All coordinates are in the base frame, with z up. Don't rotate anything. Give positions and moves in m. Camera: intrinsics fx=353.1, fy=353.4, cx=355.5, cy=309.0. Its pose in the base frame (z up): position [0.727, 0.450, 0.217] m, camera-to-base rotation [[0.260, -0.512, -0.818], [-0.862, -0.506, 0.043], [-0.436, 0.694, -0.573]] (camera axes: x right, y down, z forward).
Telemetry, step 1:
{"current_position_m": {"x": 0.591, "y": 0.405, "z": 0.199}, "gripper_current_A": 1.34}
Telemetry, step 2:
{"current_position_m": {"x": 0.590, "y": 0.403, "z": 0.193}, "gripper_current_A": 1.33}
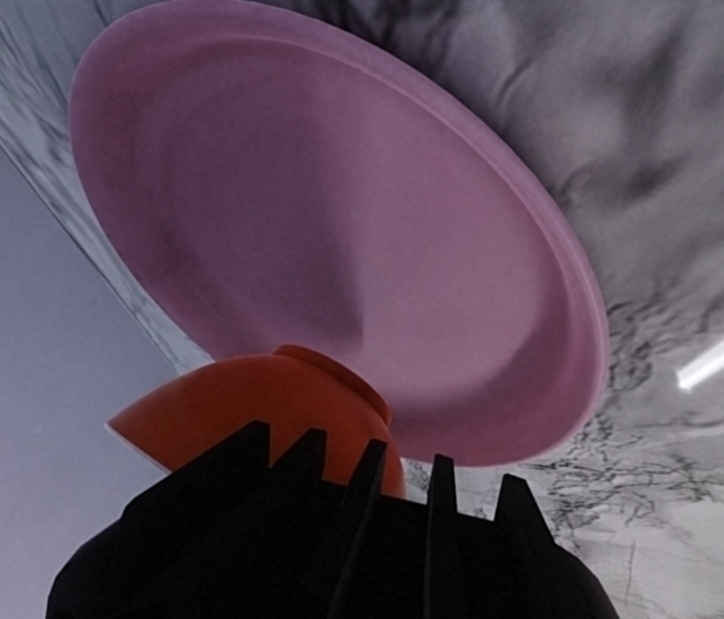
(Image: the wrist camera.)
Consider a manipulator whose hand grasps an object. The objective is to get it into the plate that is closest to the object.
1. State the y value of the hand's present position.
0.403

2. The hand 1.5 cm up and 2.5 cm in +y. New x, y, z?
{"x": 0.590, "y": 0.428, "z": 0.208}

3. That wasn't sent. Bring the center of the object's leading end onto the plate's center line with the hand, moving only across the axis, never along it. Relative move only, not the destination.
{"x": 0.024, "y": 0.022, "z": 0.000}
